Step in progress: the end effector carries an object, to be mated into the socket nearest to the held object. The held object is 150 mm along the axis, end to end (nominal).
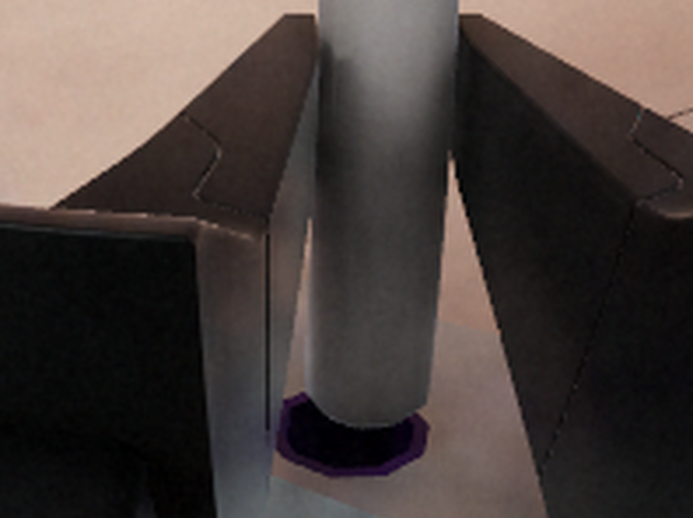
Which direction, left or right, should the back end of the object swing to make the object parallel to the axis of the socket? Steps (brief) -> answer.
Leading end at (366, 403)
50 mm back along its center line: (388, 46)
If it were straight, that would be at (399, 48)
The difference has a component of 11.3 px left
At about 8.42 px/mm, that's 11.3 / 8.42 = 1.3 mm
Its back end leans asin(1.3 / 50) = 1° that way, so its leading end points right
So: Right
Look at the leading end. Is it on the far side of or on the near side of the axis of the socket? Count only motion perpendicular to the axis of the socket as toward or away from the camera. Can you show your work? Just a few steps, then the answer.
Leading end at (366, 403), socket at (348, 428)
Gap along the axis ≈ 3.2 mm
Pushed straight in, it lands at (364, 421)
Its miss has a component of 9.2 px to the far side
Scale that way ≈ 4.14 px/mm
Offset = 9.2 / 4.14 = 2.2 mm
So: Far side
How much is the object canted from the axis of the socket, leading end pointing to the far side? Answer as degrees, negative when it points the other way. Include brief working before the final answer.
If it were straight, the object would be seen about 55° from end-on
It's seen about 56° from end-on
Its back end leans 56 - 55 = 1° to the far side, so its leading end points to the near side
So: -1
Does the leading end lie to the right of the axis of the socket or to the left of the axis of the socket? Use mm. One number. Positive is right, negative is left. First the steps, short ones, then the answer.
Leading end at (366, 403), socket at (348, 428)
Gap along the axis ≈ 3.2 mm
Pushed straight in, it lands at (364, 421)
Its miss has a component of 15.9 px right
Scale that way ≈ 7.46 px/mm
Offset = 15.9 / 7.46 = 2.1 mm
So: 2.1
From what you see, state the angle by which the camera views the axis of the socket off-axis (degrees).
53°
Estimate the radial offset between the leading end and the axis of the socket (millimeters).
3.1 mm
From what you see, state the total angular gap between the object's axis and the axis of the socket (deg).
2°
